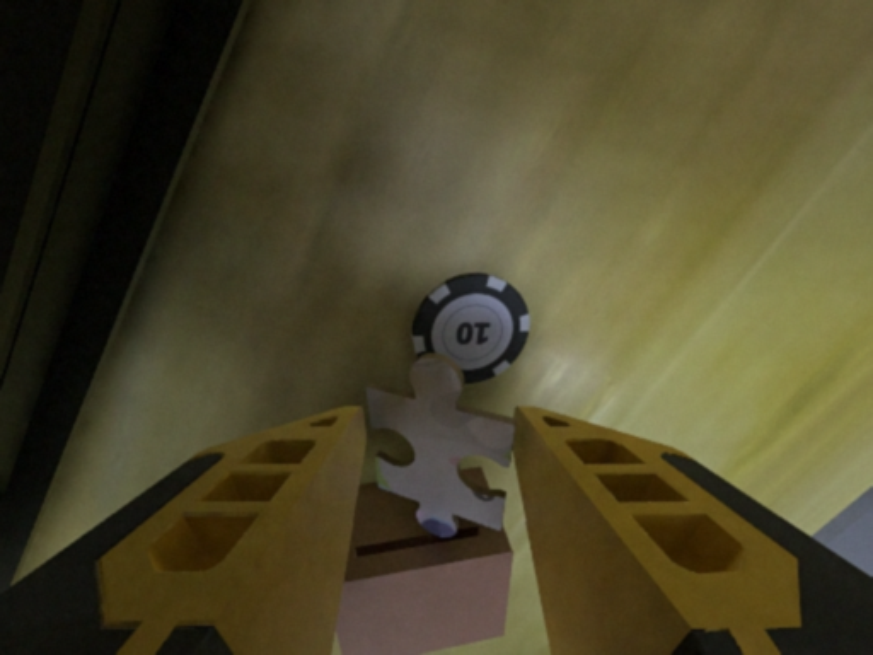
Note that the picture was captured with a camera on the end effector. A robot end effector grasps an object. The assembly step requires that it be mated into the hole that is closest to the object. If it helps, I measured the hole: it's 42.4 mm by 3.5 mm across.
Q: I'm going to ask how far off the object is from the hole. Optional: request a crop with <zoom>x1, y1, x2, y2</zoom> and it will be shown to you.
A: <zoom>300, 310, 640, 650</zoom>
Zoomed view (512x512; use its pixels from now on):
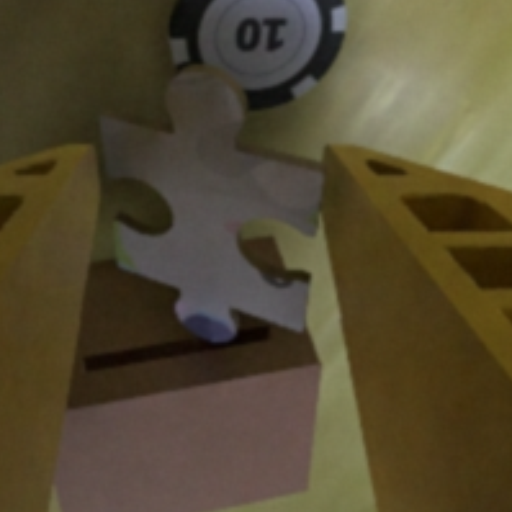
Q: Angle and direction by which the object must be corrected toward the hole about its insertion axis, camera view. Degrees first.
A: 31° counterclockwise
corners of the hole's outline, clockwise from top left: (82, 357), (269, 325), (273, 339), (82, 372)
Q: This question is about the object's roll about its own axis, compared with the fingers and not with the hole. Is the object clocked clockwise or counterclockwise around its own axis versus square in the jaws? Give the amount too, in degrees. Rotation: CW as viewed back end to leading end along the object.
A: 22 degrees clockwise
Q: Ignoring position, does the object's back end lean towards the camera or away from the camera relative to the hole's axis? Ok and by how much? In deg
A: 3 degrees towards
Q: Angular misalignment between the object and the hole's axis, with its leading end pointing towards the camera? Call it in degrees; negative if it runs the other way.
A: -3
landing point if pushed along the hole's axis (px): (207, 341)
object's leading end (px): (207, 333)
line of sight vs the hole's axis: 34 degrees
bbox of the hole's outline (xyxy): [82, 325, 273, 372]
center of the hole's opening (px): (179, 348)
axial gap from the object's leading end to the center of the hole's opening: 2.4 mm
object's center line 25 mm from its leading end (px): (206, 258)
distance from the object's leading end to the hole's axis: 6.5 mm
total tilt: 3 degrees
